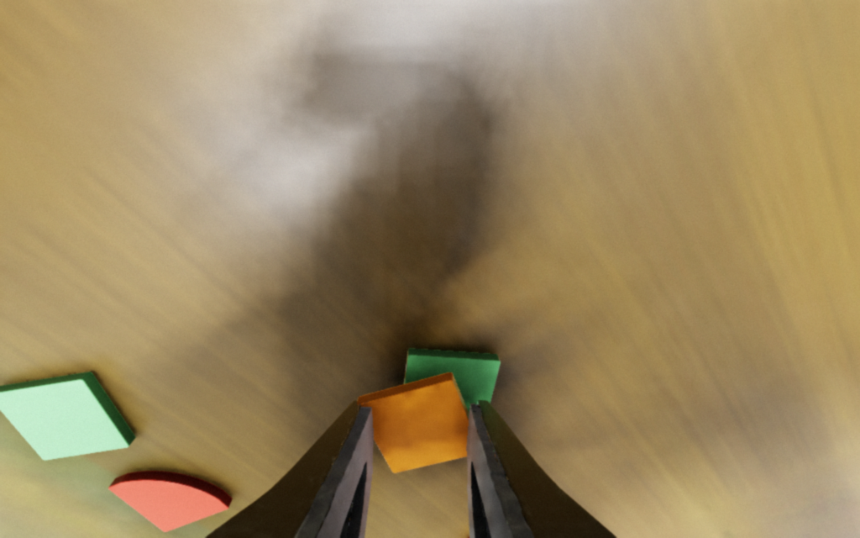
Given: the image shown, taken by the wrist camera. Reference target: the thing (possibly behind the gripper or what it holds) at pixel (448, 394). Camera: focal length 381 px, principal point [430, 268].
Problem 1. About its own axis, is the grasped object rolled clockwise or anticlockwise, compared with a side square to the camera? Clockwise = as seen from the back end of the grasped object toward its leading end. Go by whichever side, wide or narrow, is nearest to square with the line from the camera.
Anticlockwise

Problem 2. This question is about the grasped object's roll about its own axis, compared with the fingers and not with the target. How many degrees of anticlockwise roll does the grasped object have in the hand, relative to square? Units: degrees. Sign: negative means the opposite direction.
+21

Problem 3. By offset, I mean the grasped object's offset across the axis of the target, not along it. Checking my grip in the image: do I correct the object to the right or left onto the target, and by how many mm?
Right, 7.8 mm

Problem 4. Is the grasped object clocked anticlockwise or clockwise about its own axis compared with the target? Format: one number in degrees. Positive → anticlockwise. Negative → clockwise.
+27

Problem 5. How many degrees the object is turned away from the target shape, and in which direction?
27° counterclockwise

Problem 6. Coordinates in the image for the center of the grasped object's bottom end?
[421, 420]

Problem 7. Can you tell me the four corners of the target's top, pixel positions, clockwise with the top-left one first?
[407, 355], [501, 361], [484, 429], [399, 425]

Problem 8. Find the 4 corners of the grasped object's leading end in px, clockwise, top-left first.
[357, 396], [451, 370], [481, 442], [394, 463]

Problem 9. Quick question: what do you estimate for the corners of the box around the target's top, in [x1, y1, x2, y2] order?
[399, 355, 501, 429]

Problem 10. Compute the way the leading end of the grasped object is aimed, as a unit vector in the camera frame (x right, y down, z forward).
[0.02, -0.41, 0.91]

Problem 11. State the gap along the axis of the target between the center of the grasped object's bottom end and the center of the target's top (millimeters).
8.1 mm

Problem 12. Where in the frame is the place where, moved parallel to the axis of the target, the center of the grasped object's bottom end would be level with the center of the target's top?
[420, 397]
